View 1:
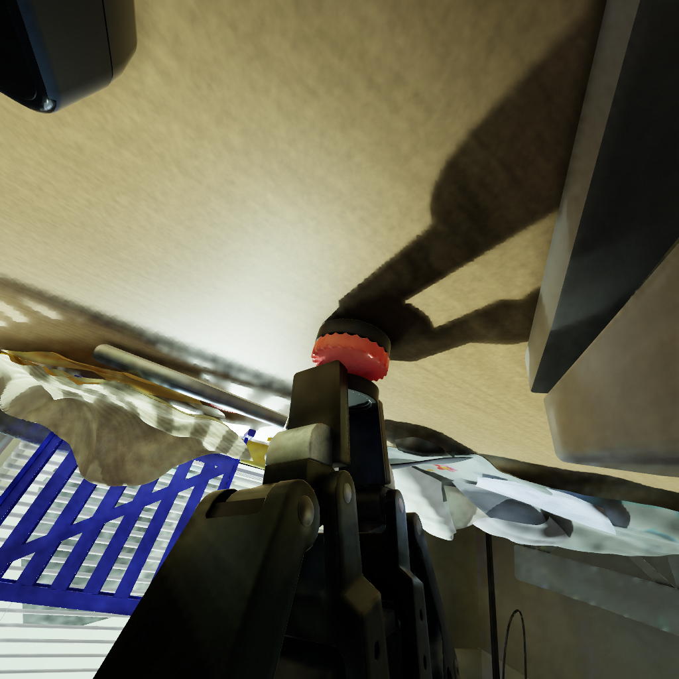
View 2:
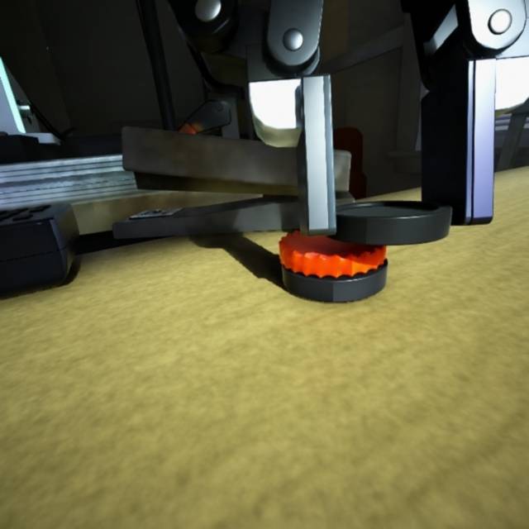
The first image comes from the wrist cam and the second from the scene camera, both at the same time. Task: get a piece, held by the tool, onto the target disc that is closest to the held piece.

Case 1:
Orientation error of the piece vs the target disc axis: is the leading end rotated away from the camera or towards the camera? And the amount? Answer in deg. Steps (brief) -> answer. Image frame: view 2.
If it were straight, the piece would be seen about 74° from end-on
It's seen about 78° from end-on
Its back end leans 78 - 74 = 4° away from the camera, so its leading end points towards the camera
Answer: 4° towards
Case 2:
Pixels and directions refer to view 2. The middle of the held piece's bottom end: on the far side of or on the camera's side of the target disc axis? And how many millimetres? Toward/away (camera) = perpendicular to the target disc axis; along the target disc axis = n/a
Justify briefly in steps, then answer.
View 2: leading end at (381, 231), target disc at (330, 237)
View 1: leading end at (343, 386), target disc at (348, 366)
Let g be the gap along the axis, d the offset away from view 2's camera, and s the offset to the right in view 2
s ≈ 14.0 mm
In view 2 it looks 1.4 mm out along the axis: 0.96 g + 0.29 d - 0.02 s = 1.4
In view 1 it looks -0.1 mm across the axis (right is positive): 0.94 d + 0.34 s = -0.1
Solving: g = 3.3 mm, d = -5.2 mm
Answer: 5.2 mm to the camera's side
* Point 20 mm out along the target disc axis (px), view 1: (337, 414)
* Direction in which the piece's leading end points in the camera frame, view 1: [0.16, -0.84, 0.52]
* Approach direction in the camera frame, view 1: [0.23, -0.84, 0.50]
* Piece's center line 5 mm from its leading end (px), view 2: (382, 213)
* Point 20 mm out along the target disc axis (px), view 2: (330, 170)
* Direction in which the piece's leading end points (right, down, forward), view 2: [0.07, 0.95, 0.30]
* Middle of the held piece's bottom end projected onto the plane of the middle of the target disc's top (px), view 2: (380, 243)
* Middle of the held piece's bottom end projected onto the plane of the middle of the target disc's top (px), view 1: (345, 380)
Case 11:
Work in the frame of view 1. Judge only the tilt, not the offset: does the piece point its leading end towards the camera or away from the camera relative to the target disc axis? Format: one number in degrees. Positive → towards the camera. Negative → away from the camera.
-1
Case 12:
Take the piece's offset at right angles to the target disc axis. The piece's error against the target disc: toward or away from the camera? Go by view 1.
Away
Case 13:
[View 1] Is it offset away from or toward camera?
Away
